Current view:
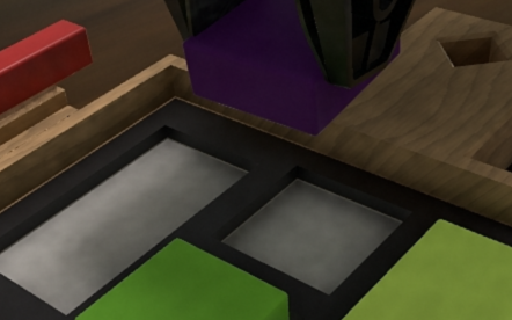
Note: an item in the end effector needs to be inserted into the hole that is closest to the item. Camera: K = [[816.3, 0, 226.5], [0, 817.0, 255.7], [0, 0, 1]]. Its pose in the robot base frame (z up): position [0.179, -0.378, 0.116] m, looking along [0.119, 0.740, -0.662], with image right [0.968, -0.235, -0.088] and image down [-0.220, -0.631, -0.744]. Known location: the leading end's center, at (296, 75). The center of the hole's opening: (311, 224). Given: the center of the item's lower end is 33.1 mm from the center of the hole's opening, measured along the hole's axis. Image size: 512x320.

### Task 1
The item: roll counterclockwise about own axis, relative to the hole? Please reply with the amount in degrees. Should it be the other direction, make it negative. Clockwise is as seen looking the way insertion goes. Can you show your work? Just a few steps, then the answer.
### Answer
Across its leading end, its midline runs from (237, 57) to (361, 94)
Matched to the hole, that would run from (238, 56) to (360, 95)
So it's rolled about 1° counterclockwise
=> 1
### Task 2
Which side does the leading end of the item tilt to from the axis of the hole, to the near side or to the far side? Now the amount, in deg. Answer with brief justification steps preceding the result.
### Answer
Leading end at (296, 75)
10 mm back along its center line: (290, 25)
If it were straight, that would be at (294, 23)
The difference has a component of 2.0 px to the near side
At about 2.66 px/mm, that's 2.0 / 2.66 = 0.8 mm
Its back end leans asin(0.8 / 10) = 5° that way, so its leading end points to the far side
=> 5 deg to the far side
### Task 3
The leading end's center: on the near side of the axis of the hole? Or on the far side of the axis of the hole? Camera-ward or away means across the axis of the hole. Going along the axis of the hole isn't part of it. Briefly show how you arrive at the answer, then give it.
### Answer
Leading end at (296, 75), hole at (311, 224)
Gap along the axis ≈ 33.1 mm
Pushed straight in, it lands at (301, 217)
Its miss has a component of 6.6 px to the far side
Scale that way ≈ 3.09 px/mm
Offset = 6.6 / 3.09 = 2.1 mm
=> far side
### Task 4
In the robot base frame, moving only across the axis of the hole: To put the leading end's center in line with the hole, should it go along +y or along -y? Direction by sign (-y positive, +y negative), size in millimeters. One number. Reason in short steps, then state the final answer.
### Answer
Move right ≈ 2.0 mm, along [0.96, -0.29, 0.00]
Move to the far side ≈ -2.1 mm, along [0.29, 0.96, 0.00]
y: 2.0 × -0.29 + -2.1 × 0.96 = -2.6 mm
=> 2.6
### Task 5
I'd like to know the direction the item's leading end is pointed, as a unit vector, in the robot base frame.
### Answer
[0.09, 0.05, -1.00]
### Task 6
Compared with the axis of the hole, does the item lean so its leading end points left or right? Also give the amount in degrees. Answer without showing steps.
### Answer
4 deg right
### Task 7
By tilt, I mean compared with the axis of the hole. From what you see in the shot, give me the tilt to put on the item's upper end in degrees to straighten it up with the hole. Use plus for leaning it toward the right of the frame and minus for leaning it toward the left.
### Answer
4°
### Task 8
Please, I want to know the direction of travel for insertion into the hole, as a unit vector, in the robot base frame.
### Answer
[0.00, 0.00, -1.00]
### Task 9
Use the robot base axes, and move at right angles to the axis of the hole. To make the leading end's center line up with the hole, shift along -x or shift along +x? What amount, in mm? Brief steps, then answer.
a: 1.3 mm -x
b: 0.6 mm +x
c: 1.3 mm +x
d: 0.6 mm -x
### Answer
Move right ≈ 2.0 mm, along [0.96, -0.29, 0.00]
Move to the far side ≈ -2.1 mm, along [0.29, 0.96, 0.00]
x: 2.0 × 0.96 + -2.1 × 0.29 = 1.3 mm
=> c
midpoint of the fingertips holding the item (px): (283, 41)
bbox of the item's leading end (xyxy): [191, 22, 402, 139]
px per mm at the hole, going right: 4.9
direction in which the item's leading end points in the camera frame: [0.16, 0.69, 0.71]
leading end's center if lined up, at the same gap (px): (307, 80)
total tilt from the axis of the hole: 6 deg
